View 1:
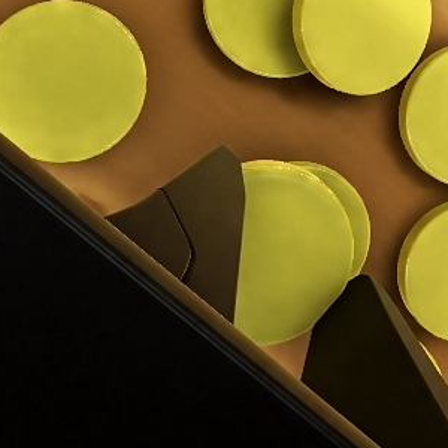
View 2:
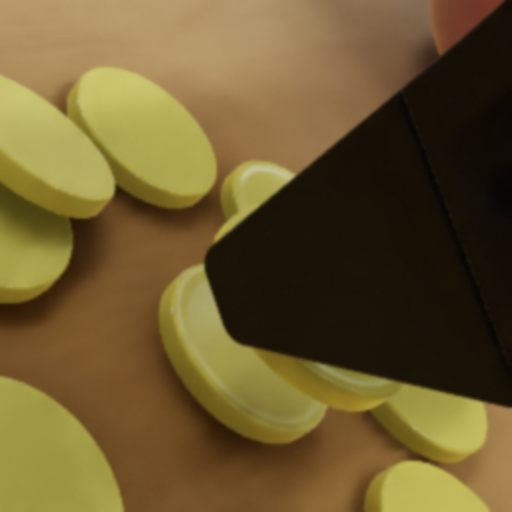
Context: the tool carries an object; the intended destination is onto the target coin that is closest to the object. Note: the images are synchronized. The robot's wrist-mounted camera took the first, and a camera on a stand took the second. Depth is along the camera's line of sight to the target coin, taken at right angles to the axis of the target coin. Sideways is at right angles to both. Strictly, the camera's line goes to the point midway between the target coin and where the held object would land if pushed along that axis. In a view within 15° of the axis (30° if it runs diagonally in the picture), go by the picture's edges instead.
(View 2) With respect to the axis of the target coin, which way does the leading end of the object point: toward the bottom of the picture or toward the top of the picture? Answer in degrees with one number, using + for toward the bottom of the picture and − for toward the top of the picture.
0

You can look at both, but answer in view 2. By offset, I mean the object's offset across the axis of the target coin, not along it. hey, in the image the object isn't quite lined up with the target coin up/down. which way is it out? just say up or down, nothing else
down

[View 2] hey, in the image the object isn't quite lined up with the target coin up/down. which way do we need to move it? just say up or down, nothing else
up

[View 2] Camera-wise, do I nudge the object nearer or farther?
farther

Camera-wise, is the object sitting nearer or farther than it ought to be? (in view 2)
nearer
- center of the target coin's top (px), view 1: [299, 240]
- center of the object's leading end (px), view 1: [261, 247]
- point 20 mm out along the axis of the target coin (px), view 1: [330, 288]
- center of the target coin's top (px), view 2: [253, 343]
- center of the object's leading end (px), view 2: [301, 310]
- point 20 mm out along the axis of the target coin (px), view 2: [353, 263]
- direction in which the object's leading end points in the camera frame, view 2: [-0.49, 0.60, 0.63]
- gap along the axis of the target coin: 16.5 mm
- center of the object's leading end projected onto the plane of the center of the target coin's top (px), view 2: [217, 377]
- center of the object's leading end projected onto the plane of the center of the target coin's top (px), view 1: [245, 212]
